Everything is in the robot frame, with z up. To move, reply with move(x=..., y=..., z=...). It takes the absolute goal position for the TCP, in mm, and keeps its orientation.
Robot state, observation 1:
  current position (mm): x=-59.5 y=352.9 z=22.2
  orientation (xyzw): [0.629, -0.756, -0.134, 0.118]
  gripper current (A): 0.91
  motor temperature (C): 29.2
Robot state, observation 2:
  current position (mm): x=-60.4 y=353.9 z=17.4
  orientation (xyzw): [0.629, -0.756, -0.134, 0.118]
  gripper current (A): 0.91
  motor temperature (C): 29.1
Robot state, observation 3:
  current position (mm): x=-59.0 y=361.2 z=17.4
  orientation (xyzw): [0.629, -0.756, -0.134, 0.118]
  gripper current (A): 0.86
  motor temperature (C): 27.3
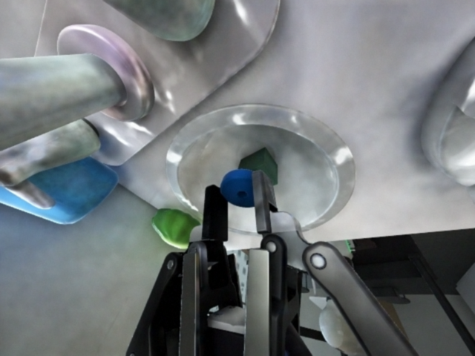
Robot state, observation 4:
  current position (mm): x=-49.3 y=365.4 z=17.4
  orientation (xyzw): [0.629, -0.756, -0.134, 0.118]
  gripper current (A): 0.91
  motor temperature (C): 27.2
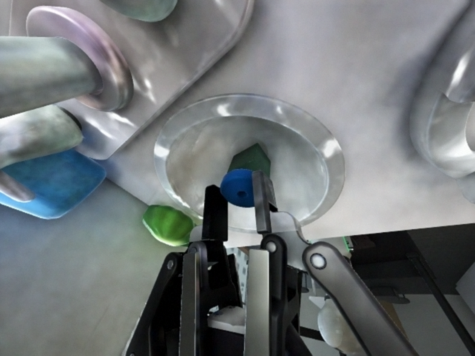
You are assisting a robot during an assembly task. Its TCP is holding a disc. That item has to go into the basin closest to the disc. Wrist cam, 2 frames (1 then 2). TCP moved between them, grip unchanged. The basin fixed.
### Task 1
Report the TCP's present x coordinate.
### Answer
-49.3
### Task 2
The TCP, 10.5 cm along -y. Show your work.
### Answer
Now at x=-49.3 y=365.4 z=17.4
Move by x=0.0 y=-105.0 z=0.0
x: -49.3 + 0.0 = -49.3
y: 365.4 - 105.0 = 260.4
z: 17.4 + 0.0 = 17.4
=> move(x=-49.3, y=260.4, z=17.4)
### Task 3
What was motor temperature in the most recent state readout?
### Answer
27.2 C
